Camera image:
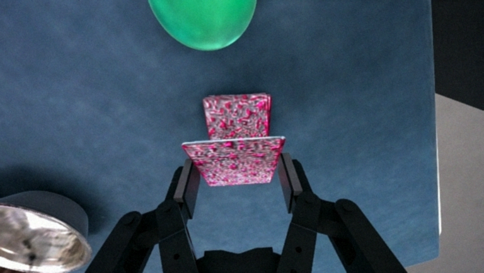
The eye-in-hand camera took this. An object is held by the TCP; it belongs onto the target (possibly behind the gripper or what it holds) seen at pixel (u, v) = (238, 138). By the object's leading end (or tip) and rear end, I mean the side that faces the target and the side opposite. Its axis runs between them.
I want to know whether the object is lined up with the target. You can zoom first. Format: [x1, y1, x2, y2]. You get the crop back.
[140, 40, 340, 240]
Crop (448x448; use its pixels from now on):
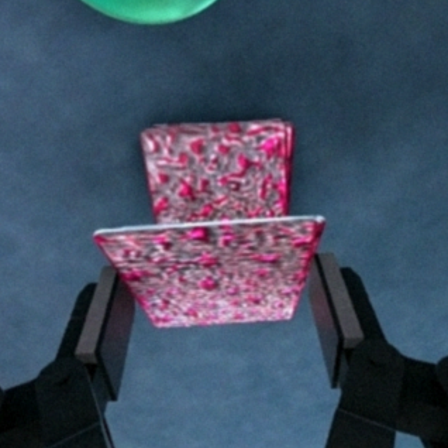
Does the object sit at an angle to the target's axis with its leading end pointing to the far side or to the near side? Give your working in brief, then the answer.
If it were straight, the object would be seen about 40° from end-on
It's seen about 68° from end-on
Its rear end leans 68 - 40 = 28° to the far side, so its leading end points to the near side
=> near side
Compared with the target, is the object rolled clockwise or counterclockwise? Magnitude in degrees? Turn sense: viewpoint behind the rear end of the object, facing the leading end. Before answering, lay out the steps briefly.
Across its leading end, its midline runs from (141, 284) to (306, 275)
Matched to the target, that would run from (141, 285) to (306, 274)
So it's rolled about 1° clockwise
=> 1° clockwise
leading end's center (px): (224, 280)
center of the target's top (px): (220, 220)
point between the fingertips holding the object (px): (219, 281)
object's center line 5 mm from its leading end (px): (224, 293)
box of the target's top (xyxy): [137, 118, 288, 299]
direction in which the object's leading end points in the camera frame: [-0.05, -0.86, 0.50]
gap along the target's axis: 42.6 mm
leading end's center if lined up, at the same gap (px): (224, 282)
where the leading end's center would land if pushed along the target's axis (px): (221, 218)
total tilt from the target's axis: 28°
